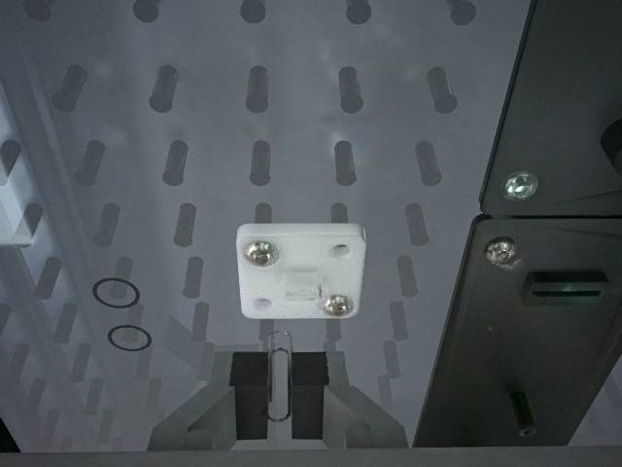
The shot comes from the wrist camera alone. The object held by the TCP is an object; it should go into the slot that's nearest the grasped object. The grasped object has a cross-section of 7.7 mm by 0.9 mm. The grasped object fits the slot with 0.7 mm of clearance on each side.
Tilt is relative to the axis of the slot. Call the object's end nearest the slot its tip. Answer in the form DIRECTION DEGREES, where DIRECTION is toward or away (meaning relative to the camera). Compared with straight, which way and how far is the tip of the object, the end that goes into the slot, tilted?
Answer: away 9
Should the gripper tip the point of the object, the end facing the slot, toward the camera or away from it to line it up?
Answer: Toward the camera
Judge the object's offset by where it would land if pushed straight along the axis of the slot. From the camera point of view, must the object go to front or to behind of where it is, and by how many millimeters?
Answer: To front, 1.9 mm
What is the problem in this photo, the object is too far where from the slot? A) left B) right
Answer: A
